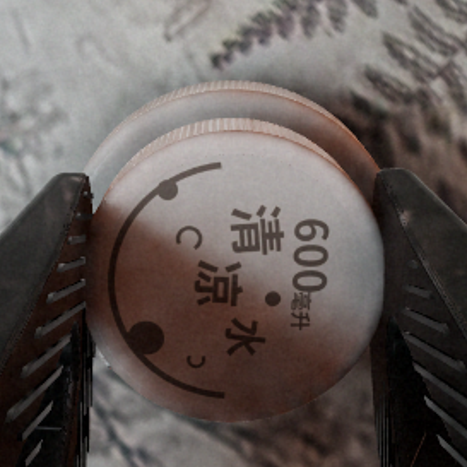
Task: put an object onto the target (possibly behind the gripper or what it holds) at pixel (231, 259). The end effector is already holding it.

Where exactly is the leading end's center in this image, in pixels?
[231, 253]
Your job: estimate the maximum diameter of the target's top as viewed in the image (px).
345 px
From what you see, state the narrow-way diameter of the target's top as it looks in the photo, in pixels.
324 px
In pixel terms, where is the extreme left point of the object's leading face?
[91, 252]
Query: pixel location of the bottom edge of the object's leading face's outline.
[230, 383]
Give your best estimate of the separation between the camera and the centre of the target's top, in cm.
11.4 cm
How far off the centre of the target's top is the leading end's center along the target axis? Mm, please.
Unclear when looking along the axis: probably 0 to 8 mm. A side view would help.
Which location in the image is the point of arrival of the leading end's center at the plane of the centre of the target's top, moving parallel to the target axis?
[230, 243]
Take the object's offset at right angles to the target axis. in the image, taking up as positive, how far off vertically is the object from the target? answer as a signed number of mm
+2 mm
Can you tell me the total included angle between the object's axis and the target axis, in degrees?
1.8 deg
